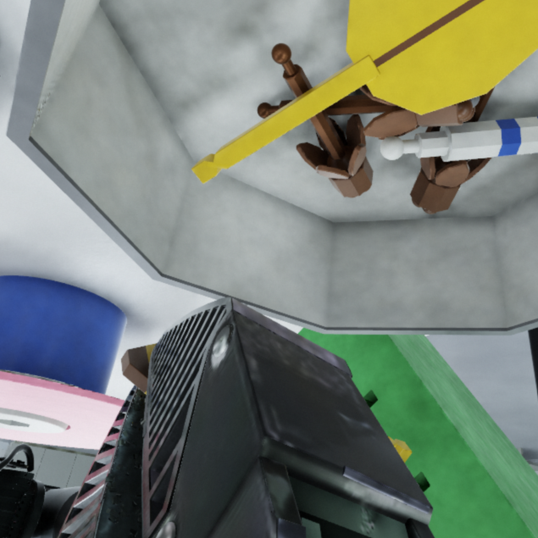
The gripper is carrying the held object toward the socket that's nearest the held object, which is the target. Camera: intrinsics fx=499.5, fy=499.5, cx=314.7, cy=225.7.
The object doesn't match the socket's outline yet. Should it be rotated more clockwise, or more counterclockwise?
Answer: It should be rotated more clockwise.
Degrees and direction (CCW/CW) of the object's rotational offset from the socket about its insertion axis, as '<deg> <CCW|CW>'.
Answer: 8 CCW
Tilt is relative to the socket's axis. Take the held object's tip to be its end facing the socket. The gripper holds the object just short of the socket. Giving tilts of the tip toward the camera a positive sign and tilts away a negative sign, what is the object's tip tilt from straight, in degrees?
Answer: +7°
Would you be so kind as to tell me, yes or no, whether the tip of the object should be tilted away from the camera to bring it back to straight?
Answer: Yes
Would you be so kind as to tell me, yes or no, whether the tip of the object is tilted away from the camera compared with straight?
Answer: No
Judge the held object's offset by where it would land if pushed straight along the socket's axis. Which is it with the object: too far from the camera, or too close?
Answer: Too close to the camera, 1.6 mm.
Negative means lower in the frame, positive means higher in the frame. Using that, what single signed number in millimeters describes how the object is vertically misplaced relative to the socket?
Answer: +7.9 mm
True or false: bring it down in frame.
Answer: True
